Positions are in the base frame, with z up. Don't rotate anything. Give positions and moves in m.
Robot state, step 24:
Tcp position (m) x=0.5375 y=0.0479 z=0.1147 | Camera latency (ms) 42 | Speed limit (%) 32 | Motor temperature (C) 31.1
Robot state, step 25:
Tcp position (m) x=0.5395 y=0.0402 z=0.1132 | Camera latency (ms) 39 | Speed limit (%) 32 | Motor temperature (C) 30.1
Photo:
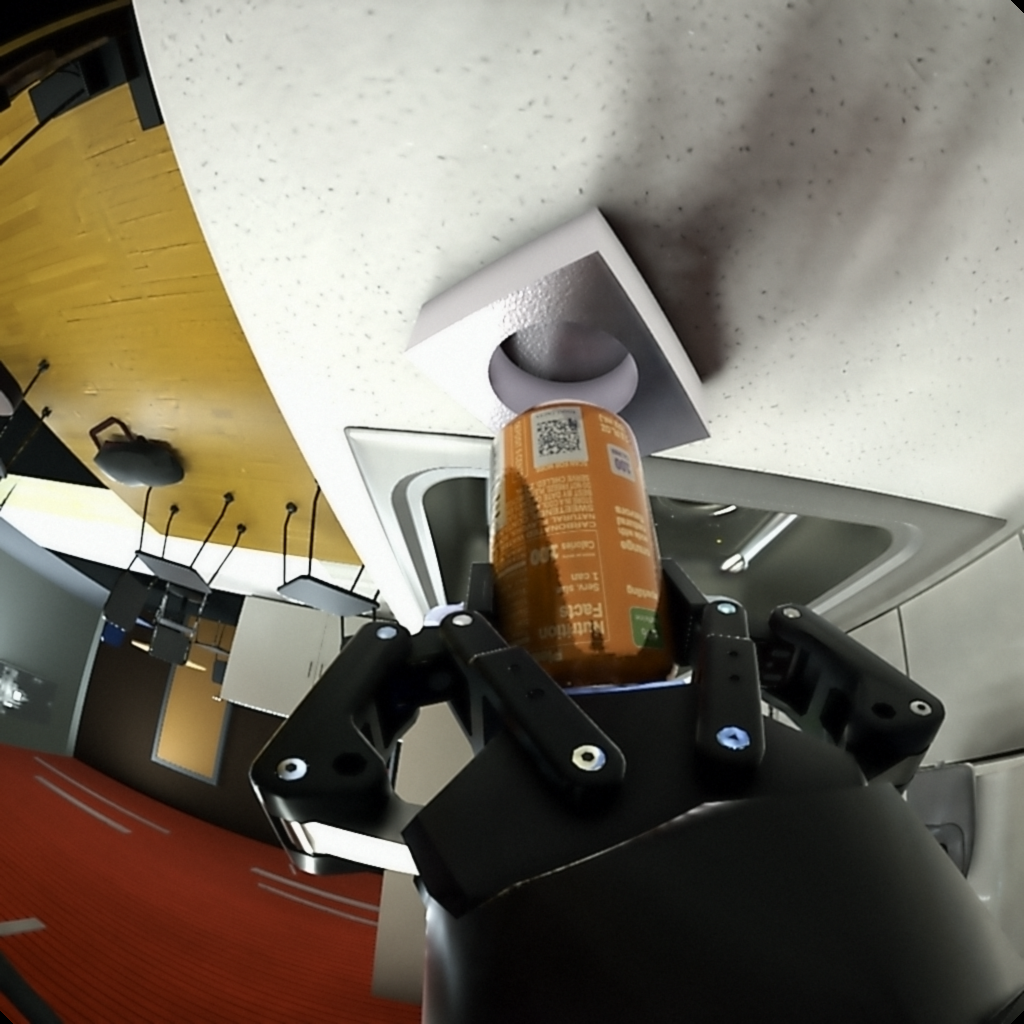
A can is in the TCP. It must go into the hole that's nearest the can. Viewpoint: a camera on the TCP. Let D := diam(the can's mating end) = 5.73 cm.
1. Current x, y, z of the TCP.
x=0.5395 y=0.0402 z=0.1132
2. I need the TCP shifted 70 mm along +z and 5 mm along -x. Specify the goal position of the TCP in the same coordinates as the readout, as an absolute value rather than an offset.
x=0.5345 y=0.0402 z=0.1832
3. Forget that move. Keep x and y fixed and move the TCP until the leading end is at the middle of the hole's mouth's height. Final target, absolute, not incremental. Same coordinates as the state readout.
x=0.5395 y=0.0402 z=0.0917
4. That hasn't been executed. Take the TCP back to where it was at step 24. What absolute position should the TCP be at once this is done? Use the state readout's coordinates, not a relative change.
x=0.5375 y=0.0479 z=0.1147
